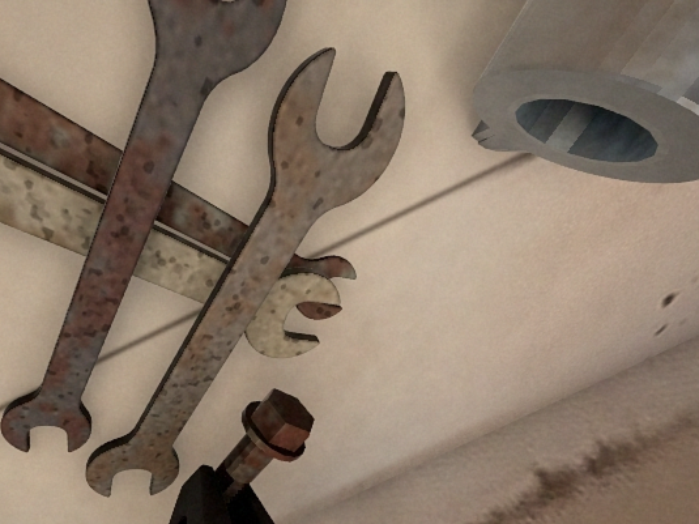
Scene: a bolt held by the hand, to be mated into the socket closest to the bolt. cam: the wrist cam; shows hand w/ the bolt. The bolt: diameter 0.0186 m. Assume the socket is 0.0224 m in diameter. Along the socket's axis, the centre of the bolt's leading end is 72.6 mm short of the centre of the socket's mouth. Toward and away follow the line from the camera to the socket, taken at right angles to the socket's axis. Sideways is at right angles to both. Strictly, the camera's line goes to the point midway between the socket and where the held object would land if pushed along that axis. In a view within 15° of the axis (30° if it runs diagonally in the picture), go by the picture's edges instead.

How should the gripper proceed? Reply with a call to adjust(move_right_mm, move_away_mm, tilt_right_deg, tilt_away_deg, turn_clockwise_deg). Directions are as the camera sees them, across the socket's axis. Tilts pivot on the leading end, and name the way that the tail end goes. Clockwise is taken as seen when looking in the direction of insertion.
adjust(15.4, 9.9, 8, 0, 0)
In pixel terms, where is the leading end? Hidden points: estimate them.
(291, 409)
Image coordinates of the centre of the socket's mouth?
(580, 132)
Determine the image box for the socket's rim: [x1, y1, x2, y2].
[515, 99, 658, 162]
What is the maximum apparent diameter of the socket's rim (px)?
146 px
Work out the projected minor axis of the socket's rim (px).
53 px
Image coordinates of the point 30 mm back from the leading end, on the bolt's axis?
(230, 478)
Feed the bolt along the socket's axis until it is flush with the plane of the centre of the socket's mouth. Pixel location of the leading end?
(504, 78)
